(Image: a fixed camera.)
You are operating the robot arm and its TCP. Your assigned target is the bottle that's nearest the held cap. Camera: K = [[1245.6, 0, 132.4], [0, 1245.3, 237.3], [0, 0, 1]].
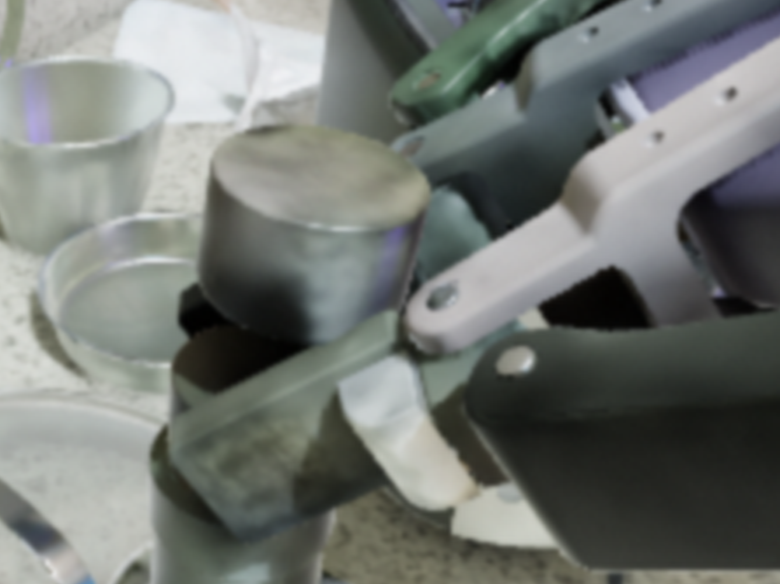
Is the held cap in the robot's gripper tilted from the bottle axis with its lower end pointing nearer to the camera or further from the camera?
Nearer
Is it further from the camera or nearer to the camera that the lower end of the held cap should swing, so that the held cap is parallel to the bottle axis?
Further
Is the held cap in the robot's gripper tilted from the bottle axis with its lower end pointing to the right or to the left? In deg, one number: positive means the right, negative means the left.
-5
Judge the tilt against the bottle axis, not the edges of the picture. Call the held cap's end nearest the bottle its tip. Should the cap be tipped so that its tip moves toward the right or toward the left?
Its tip should move toward the right.
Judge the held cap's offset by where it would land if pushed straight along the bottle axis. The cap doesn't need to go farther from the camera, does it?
No, it doesn't.
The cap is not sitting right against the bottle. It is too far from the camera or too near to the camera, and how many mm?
Too far from the camera, by 2 mm.
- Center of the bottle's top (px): [251, 372]
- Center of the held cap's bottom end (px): [297, 287]
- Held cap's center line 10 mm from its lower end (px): [309, 228]
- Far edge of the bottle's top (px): [257, 322]
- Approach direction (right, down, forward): [-0.01, 0.83, 0.55]
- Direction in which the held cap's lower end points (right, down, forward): [-0.10, 0.85, 0.51]
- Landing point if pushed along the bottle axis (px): [289, 369]
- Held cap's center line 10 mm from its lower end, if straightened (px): [303, 229]
